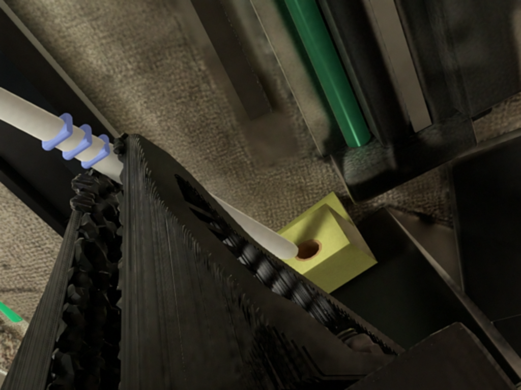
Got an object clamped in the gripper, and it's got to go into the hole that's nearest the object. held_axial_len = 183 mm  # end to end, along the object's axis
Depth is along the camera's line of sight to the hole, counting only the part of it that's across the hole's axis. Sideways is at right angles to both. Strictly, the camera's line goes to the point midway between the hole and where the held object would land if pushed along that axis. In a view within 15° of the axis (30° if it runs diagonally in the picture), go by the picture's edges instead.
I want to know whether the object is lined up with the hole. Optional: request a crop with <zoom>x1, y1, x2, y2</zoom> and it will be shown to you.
<zoom>240, 200, 340, 300</zoom>
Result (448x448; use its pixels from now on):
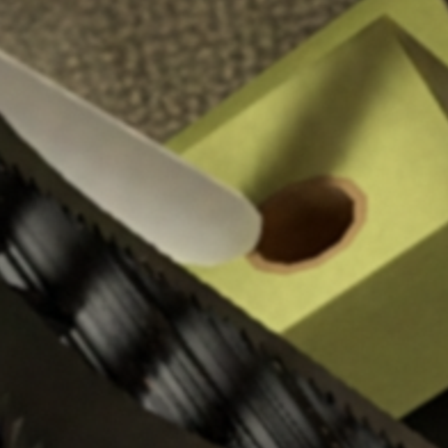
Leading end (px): (238, 244)
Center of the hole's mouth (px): (303, 224)
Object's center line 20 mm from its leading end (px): (142, 195)
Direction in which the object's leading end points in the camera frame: [0.48, 0.33, 0.81]
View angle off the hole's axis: 25°
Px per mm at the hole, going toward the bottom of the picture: 10.5
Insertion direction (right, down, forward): [0.47, 0.31, 0.82]
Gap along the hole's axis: 2.6 mm
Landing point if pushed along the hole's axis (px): (250, 249)
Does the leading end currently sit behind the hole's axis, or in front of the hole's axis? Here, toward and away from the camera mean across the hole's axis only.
Behind
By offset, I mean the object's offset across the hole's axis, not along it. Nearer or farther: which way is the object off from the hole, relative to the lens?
Farther
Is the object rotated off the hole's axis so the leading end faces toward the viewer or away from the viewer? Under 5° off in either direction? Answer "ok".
ok
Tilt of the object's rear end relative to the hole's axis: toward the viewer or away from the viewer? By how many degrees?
1° away
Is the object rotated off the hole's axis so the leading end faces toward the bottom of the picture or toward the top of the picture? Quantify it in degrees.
1° down
